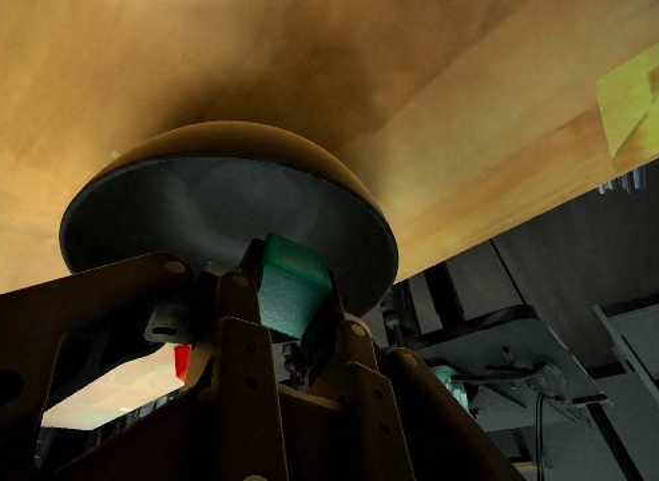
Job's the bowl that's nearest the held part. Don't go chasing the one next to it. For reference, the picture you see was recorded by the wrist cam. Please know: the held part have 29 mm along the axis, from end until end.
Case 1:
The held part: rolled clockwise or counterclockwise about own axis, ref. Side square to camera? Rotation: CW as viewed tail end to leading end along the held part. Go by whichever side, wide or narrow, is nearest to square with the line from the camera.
clockwise
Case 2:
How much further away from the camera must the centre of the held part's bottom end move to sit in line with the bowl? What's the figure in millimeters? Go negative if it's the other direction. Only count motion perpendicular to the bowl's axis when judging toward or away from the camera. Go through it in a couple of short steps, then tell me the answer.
Leading end at (284,267), bowl at (241,285)
Gap along the axis ≈ 8.4 mm
Pushed straight in, it lands at (285,252)
Its miss has a component of 34.5 px closer to the camera
Scale that way ≈ 1.1 px/mm
Offset = 34.5 / 1.1 = 31.4 mm
So: 31.4
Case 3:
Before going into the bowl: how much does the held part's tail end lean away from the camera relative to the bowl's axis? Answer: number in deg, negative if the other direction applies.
-26
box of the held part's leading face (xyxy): [244, 230, 325, 300]
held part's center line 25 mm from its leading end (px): (284,297)
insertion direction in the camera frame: [-0.04, -0.76, 0.64]
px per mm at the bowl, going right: 1.8
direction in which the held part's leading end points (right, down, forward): [-0.06, -0.40, 0.92]
